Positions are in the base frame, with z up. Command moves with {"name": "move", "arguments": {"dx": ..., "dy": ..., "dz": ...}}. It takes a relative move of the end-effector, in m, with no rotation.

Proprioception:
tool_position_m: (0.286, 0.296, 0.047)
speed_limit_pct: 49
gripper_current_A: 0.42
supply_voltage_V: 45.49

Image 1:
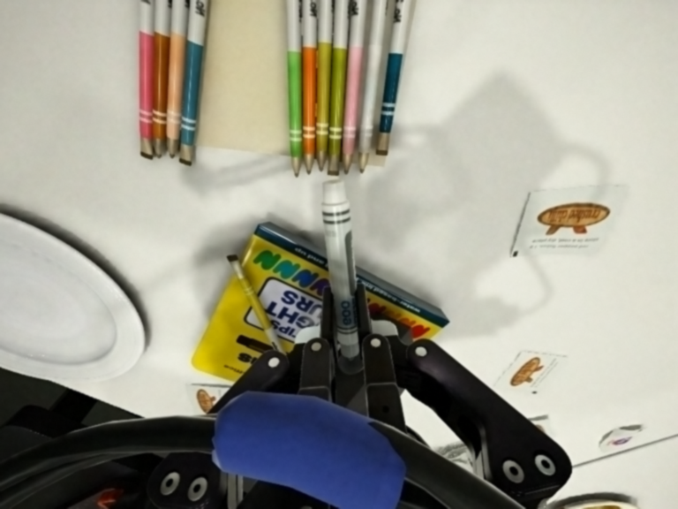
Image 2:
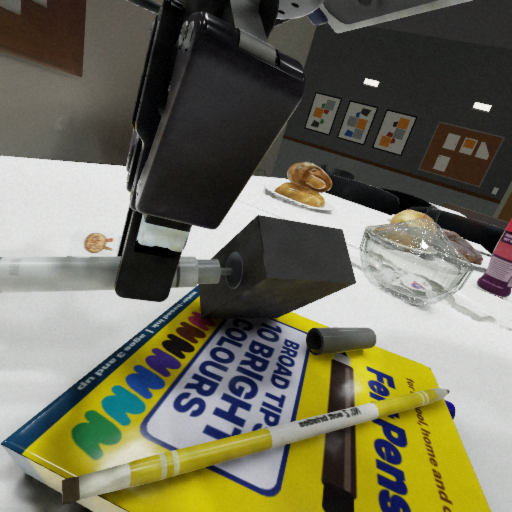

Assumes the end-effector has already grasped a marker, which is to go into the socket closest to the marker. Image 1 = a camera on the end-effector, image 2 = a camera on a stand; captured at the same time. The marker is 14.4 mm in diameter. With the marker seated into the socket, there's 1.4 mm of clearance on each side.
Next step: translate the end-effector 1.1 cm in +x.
{"name": "move", "arguments": {"dx": 0.011, "dy": 0.000, "dz": 0.000}}
